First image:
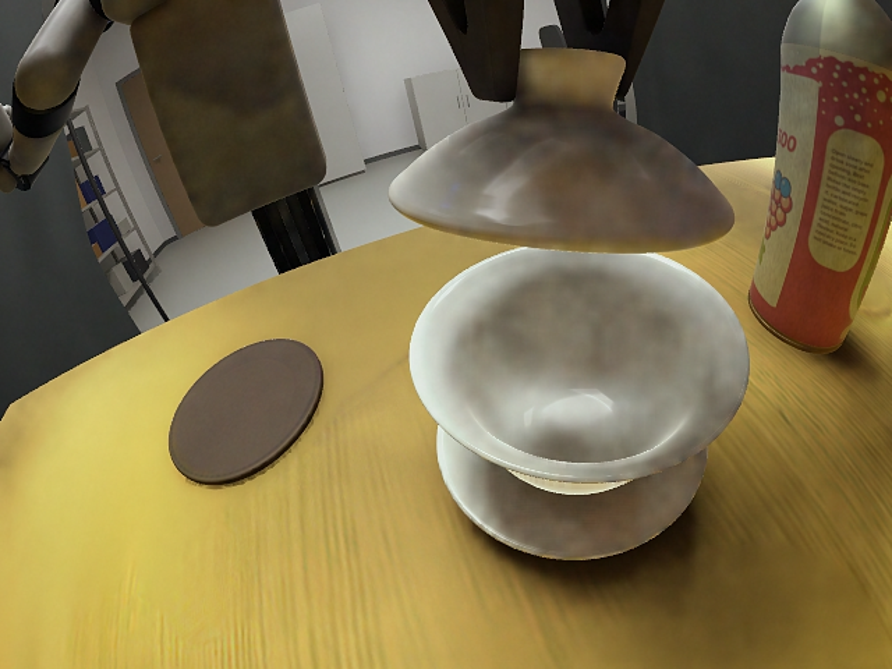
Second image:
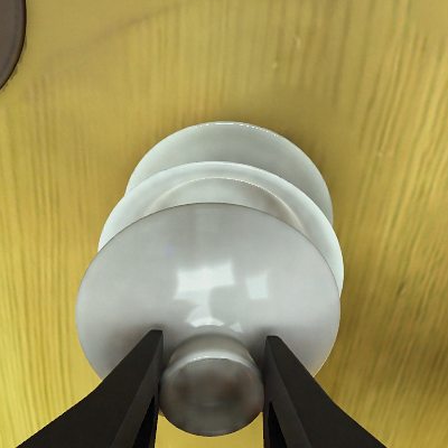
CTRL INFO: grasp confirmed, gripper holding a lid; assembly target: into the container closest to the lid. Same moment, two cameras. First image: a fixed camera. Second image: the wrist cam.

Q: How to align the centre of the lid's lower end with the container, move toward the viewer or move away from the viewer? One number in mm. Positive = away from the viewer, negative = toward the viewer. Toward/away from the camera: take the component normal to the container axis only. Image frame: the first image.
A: -6
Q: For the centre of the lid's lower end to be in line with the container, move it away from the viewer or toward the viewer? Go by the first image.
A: Toward
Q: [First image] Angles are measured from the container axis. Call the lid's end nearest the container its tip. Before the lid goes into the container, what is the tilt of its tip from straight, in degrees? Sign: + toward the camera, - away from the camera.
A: +5°
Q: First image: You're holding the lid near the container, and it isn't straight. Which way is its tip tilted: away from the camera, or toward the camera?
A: toward
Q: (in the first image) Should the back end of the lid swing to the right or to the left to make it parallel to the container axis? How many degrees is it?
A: 5 degrees left
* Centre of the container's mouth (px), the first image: (580, 321)
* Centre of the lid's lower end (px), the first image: (562, 184)
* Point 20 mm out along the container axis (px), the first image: (581, 251)
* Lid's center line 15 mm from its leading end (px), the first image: (563, 117)
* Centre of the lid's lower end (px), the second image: (208, 320)
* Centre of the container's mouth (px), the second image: (216, 278)
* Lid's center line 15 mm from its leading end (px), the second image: (210, 357)
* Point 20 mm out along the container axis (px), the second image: (211, 312)
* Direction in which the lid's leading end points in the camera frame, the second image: [-0.04, -0.40, 0.92]
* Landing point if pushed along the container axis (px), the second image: (218, 260)
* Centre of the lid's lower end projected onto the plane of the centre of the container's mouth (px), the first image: (566, 306)
